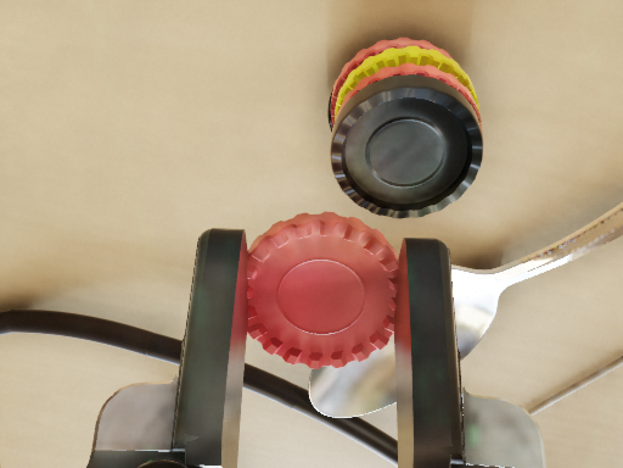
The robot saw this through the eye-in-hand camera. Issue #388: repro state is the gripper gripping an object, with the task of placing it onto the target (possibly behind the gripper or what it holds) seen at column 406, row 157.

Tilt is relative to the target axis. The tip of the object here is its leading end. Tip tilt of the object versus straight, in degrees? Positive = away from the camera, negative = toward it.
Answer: +9.4°

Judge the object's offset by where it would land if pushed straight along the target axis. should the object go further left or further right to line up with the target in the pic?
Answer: further right

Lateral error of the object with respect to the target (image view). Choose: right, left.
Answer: Left

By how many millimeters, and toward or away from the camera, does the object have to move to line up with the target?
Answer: 12.3 mm toward the camera.

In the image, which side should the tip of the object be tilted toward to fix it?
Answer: Right
